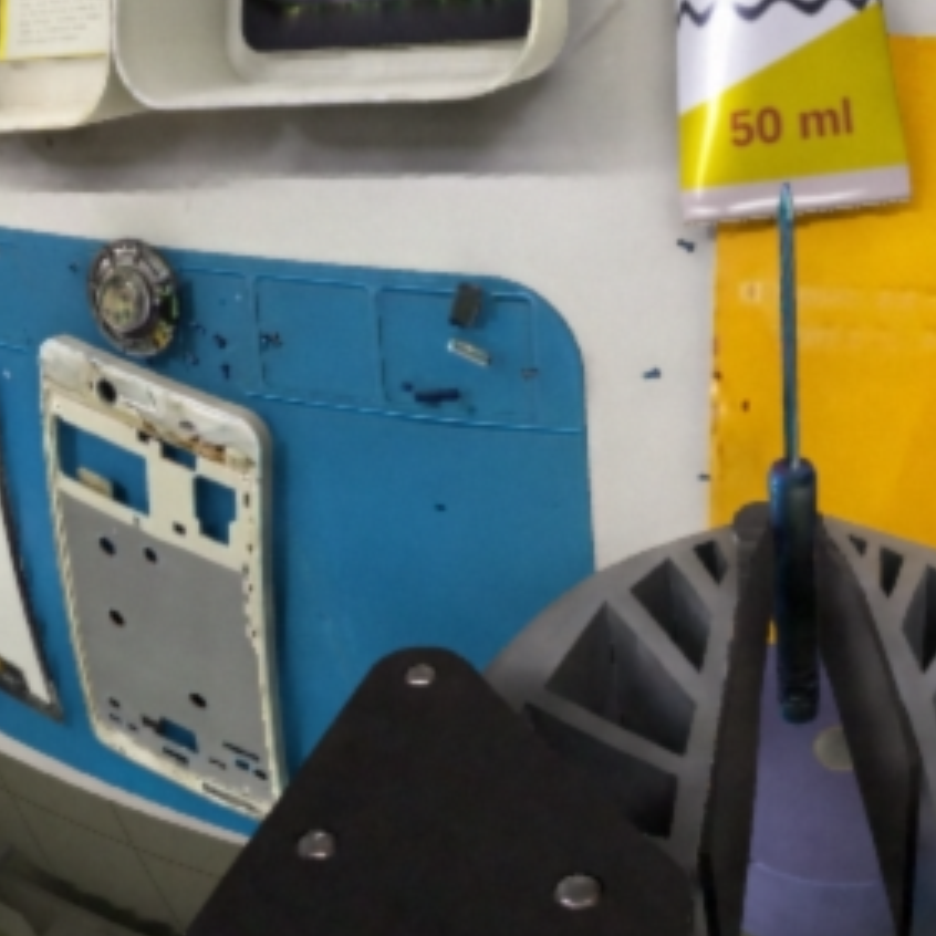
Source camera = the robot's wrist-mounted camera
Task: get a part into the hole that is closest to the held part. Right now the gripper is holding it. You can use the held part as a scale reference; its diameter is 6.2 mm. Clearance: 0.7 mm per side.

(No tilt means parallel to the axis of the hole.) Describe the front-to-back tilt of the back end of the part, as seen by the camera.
Leaning away from the camera
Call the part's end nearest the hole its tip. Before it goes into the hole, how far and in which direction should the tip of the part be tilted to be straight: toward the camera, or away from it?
10° away from the camera
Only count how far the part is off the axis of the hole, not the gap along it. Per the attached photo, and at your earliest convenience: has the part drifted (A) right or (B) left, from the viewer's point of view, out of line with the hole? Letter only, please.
B
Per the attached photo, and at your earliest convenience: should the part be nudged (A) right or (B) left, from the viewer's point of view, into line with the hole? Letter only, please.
A
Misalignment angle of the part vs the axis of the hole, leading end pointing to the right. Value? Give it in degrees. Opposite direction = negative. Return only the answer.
5
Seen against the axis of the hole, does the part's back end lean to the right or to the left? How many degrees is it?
5° left
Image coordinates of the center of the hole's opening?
(841, 747)
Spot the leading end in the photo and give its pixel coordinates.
(798, 712)
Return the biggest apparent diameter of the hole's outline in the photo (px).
49
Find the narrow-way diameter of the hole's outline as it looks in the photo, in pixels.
39
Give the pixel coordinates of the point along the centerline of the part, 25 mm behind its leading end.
(795, 589)
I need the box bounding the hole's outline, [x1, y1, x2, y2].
[816, 728, 865, 767]
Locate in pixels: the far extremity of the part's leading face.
(801, 698)
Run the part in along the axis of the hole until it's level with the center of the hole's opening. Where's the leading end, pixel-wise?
(796, 739)
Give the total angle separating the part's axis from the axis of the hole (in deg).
11
